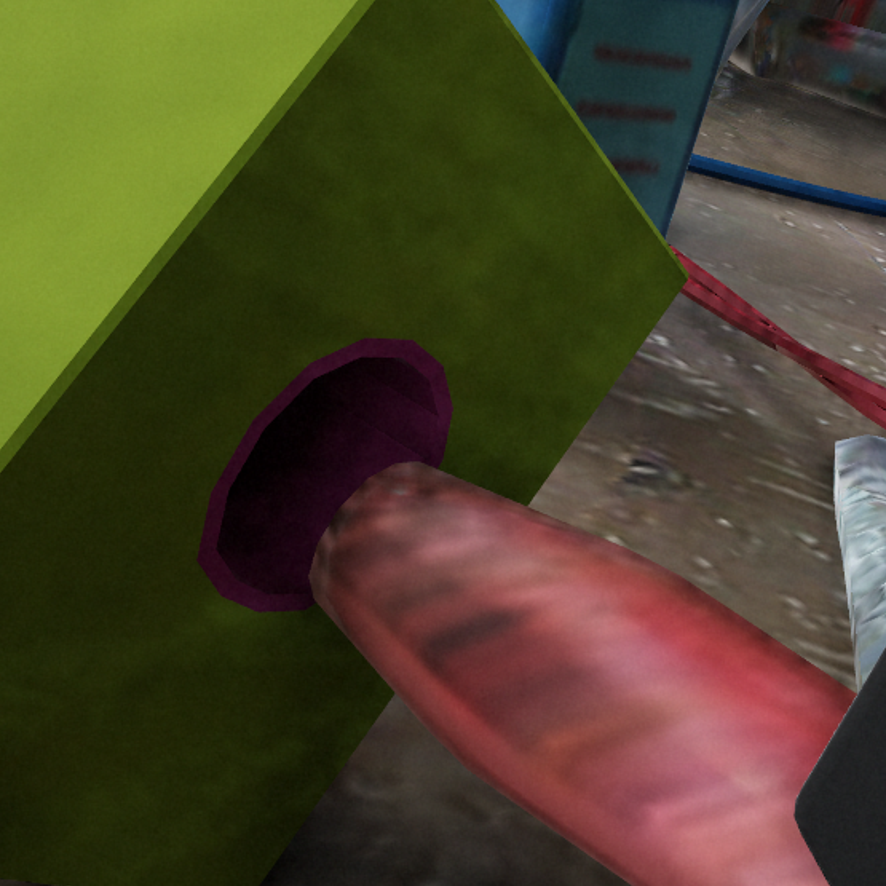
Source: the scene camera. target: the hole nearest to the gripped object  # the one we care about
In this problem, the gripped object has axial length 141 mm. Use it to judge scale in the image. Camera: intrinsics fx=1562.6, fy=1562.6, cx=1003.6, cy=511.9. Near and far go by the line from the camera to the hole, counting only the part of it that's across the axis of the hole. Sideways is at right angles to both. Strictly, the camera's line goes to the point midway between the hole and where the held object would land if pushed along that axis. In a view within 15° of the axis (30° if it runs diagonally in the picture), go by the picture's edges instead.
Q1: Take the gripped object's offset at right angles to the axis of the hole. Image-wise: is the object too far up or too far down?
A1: Too far down
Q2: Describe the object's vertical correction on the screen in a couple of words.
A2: Move it up
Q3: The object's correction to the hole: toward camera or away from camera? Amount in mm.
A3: Toward camera, 1.3 mm.
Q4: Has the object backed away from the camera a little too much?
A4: Yes
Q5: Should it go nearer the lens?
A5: Yes
